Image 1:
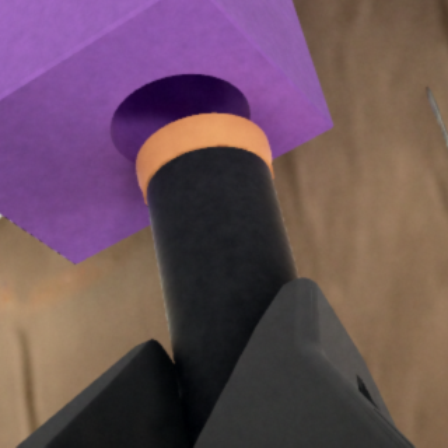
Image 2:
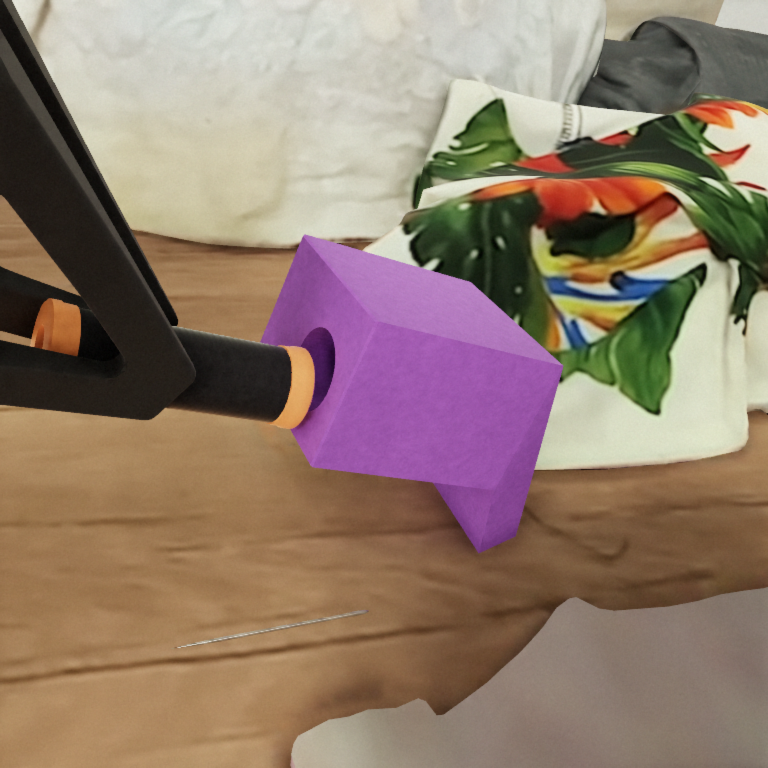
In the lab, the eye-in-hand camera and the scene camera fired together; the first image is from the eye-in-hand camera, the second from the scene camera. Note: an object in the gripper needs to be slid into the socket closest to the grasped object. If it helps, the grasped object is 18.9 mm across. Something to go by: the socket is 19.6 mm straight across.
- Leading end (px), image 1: (201, 155)
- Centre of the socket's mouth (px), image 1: (180, 124)
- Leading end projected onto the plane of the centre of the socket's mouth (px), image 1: (199, 146)
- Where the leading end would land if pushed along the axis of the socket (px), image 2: (303, 389)
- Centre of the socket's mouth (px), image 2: (313, 369)
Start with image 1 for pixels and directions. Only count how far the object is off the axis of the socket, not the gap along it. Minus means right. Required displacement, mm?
2.0 mm
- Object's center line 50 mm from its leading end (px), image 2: (75, 351)
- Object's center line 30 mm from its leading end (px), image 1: (242, 341)
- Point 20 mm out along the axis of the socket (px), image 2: (232, 353)
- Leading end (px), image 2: (296, 388)
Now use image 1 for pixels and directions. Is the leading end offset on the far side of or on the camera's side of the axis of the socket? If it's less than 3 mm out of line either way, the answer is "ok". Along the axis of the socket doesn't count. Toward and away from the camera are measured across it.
Far side
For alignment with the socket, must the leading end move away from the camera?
No
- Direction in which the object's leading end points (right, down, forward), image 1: [-0.12, -0.73, 0.67]
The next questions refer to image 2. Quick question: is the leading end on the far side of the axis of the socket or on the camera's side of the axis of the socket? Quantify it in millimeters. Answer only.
Far side, 3.1 mm
